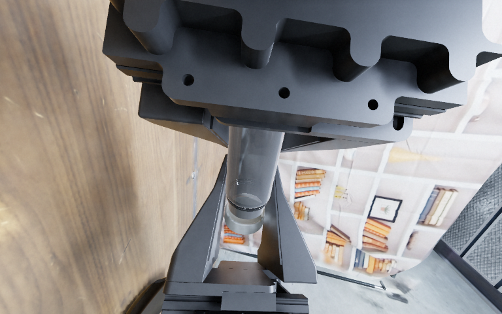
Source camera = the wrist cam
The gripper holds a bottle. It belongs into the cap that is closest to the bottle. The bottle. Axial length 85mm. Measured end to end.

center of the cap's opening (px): [245, 208]
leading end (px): [246, 205]
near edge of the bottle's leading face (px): [244, 219]
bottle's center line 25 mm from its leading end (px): [249, 181]
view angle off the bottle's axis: 46°
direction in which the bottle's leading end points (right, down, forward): [-0.12, 0.88, 0.46]
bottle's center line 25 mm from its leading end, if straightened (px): [249, 180]
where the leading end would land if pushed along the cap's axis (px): [245, 210]
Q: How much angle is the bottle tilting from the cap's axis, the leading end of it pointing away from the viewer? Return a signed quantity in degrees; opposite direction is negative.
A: 3
